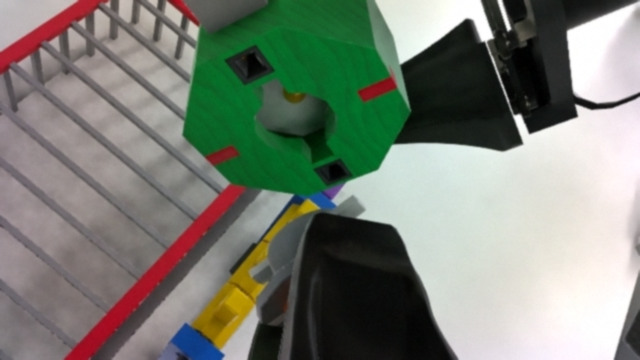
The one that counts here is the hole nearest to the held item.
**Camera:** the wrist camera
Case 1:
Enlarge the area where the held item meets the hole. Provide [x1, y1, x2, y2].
[170, 70, 460, 360]
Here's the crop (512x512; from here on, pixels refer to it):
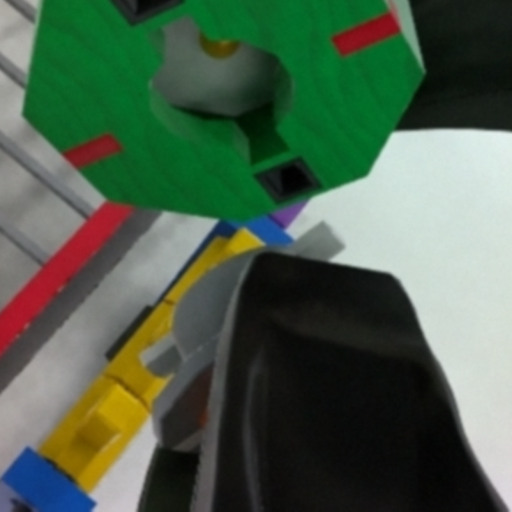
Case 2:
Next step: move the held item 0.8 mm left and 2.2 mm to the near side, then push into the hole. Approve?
No. Tilt the held item's tail end 25 degrees left and 9 degrees to the near side, pivoting on its leading end. Then make that move, and push it straight in.
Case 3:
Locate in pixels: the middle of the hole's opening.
[221, 95]
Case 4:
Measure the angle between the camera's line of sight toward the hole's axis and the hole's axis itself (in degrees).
44 degrees
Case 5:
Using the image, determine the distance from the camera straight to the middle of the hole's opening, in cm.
18.0 cm
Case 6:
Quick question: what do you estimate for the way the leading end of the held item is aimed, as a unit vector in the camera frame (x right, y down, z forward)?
[-0.47, -0.75, 0.47]
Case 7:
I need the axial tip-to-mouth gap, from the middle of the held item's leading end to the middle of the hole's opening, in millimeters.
39.8 mm
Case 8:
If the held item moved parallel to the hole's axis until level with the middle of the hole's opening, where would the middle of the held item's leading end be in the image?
[226, 104]
